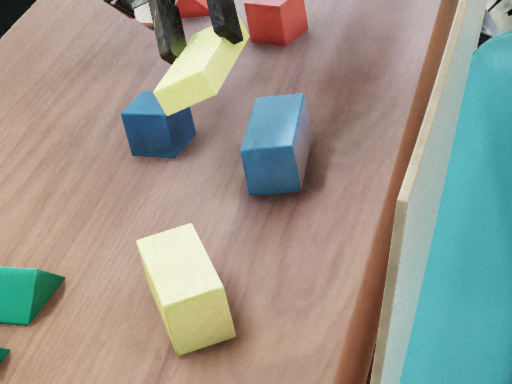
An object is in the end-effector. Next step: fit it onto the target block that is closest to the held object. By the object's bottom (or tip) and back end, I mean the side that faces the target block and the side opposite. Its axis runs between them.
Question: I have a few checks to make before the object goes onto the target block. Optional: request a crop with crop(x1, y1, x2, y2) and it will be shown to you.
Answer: crop(50, 0, 320, 270)
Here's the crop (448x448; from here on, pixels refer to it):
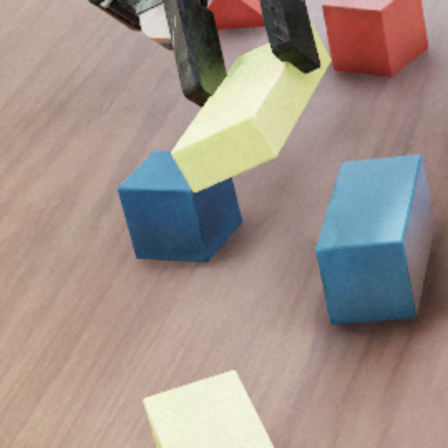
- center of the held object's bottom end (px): [266, 123]
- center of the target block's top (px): [370, 199]
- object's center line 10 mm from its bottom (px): [251, 96]
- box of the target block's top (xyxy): [312, 152, 423, 249]
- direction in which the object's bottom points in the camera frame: [0.46, 0.83, 0.32]
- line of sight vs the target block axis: 63°
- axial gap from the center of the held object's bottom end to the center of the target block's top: 35.6 mm
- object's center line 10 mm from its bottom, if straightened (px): [260, 95]
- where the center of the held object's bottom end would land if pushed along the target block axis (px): [288, 221]

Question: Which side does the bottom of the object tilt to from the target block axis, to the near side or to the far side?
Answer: near side

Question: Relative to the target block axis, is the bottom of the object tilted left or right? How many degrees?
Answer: 16° right
